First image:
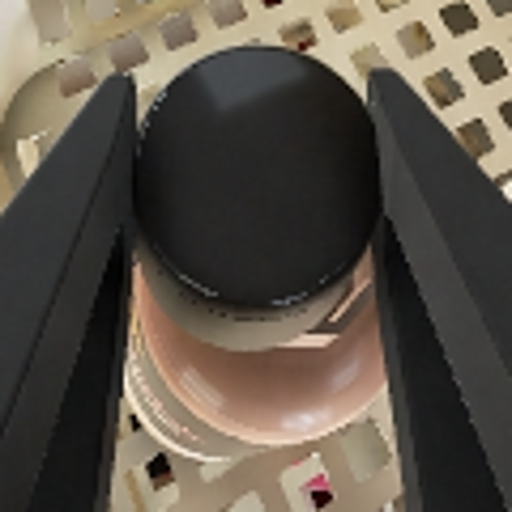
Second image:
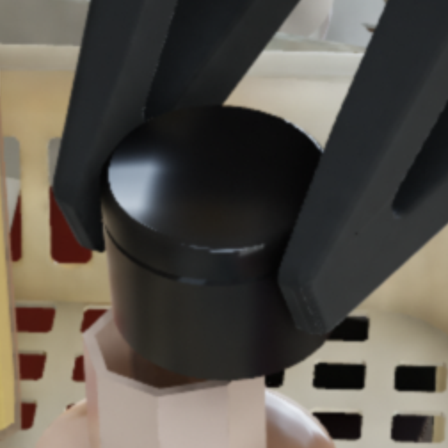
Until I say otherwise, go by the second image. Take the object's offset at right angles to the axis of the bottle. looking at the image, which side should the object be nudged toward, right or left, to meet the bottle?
left
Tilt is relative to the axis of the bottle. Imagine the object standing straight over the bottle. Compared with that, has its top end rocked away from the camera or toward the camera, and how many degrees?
Toward the camera, 6 degrees.
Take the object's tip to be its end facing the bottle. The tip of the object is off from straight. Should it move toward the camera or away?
toward
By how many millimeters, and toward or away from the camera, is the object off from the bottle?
5 mm toward the camera.
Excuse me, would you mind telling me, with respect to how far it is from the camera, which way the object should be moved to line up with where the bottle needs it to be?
Farther from the camera
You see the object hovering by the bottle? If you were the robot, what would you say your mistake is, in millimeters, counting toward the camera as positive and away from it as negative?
+5 mm
